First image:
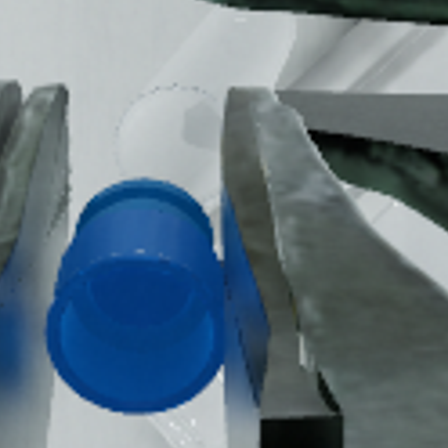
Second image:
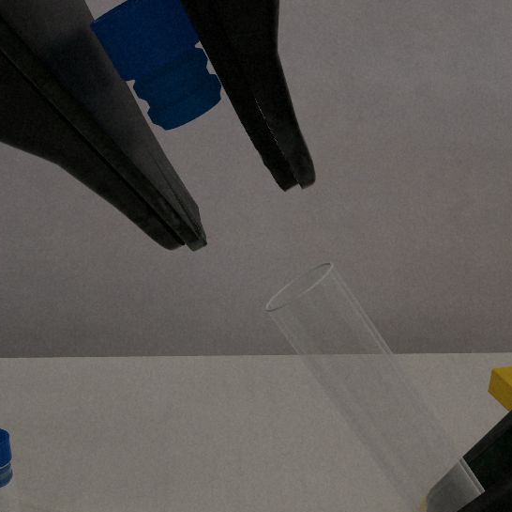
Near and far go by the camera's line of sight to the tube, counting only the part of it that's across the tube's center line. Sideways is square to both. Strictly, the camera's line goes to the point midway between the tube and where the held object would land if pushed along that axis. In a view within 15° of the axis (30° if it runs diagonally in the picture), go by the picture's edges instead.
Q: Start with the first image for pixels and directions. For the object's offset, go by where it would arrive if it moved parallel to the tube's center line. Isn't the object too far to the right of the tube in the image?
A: Yes

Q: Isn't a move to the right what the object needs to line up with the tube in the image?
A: No

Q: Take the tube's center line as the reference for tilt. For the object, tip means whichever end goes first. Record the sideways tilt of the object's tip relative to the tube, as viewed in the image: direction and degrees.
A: Left, 11°

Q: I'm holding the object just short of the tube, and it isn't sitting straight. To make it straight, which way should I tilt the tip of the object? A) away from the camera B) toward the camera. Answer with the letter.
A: A

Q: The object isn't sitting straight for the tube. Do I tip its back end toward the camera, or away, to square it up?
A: Toward

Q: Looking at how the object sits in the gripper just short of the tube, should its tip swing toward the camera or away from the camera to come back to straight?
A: Its tip should swing 5° away from the camera.
